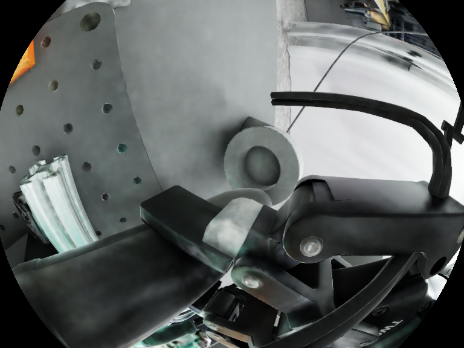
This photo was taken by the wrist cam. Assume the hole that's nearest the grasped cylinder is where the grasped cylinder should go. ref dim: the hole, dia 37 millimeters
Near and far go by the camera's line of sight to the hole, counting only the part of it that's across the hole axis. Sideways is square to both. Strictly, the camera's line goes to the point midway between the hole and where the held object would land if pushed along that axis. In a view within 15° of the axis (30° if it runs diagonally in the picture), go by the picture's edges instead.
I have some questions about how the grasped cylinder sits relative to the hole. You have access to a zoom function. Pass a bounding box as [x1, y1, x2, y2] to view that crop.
[100, 100, 320, 320]
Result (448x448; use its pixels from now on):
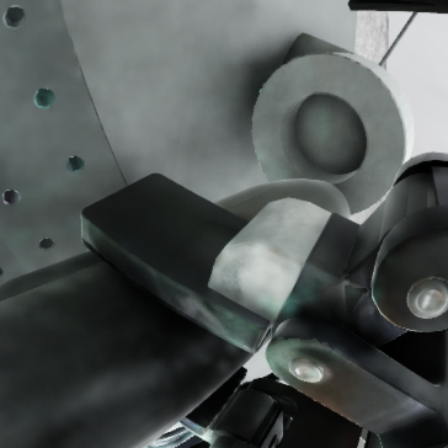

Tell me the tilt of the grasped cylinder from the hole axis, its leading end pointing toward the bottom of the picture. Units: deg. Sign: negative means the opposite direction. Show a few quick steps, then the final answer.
Leading end at [321, 210]
50 mm back along its center line: [244, 264]
If it were straight, that would be at [248, 280]
The difference has a component of 15.2 px toward the top of the picture
At about 3.51 px/mm, that's 15.2 / 3.51 = 4.3 mm
Its back end leans asin(4.3 / 50) = 5° that way, so its leading end points toward the bottom of the picture
=> 5

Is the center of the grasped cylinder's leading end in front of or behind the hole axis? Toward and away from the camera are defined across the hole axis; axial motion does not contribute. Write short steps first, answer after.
Leading end at [321, 210], hole at [321, 139]
Gap along the axis ≈ 6.0 mm
Pushed straight in, it lands at [327, 204]
Its miss has a component of 35.7 px away from the viewer
Scale that way ≈ 2.17 px/mm
Offset = 35.7 / 2.17 = 16.5 mm
=> Behind
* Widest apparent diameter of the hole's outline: 95 px
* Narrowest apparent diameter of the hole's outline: 83 px
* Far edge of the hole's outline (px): [291, 165]
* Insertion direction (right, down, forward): [0.53, -0.26, 0.80]
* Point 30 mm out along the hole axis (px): [282, 161]
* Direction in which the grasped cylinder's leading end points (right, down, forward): [0.55, -0.16, 0.82]
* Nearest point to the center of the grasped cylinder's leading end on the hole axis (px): [314, 143]
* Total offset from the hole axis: 27.4 mm
